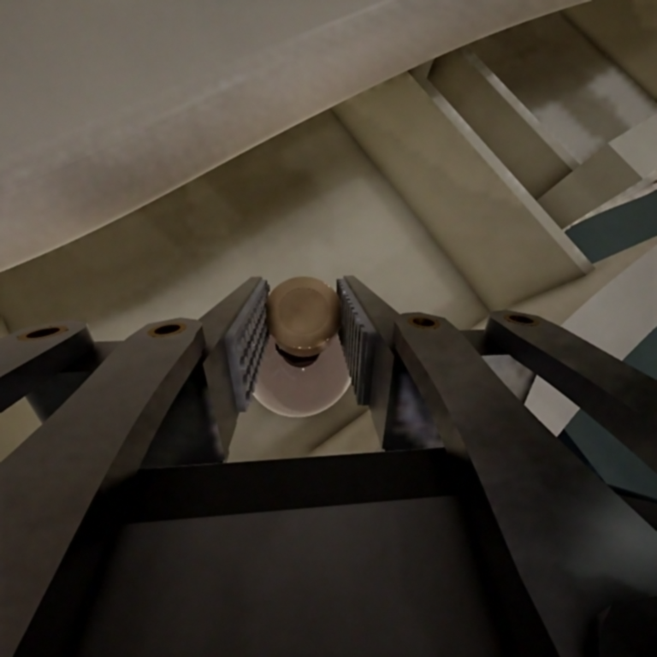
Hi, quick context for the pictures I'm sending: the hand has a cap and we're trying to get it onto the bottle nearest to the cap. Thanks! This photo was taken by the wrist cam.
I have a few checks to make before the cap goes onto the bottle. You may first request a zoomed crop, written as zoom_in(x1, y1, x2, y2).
zoom_in(240, 260, 360, 380)
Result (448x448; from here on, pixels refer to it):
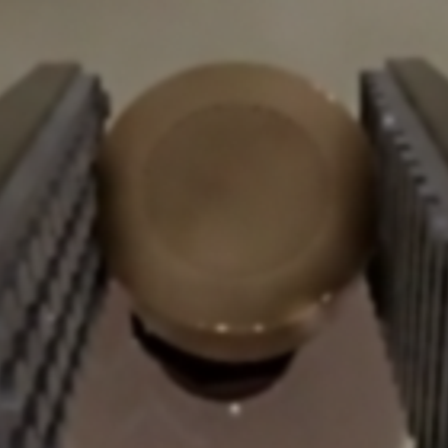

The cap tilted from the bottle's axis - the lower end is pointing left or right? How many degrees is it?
Right, 2°

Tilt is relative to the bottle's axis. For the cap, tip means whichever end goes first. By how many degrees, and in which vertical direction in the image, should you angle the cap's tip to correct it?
4° up

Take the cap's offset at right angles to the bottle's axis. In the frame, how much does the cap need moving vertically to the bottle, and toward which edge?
4.9 mm, toward the bottom edge

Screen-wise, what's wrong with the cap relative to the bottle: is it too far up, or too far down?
It's too far up on the screen.
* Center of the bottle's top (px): [225, 285]
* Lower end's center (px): [240, 236]
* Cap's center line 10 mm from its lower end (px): [238, 204]
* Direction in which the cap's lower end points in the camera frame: [-0.07, 0.31, 0.95]
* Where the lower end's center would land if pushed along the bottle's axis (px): [240, 244]
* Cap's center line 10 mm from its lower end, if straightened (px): [241, 211]
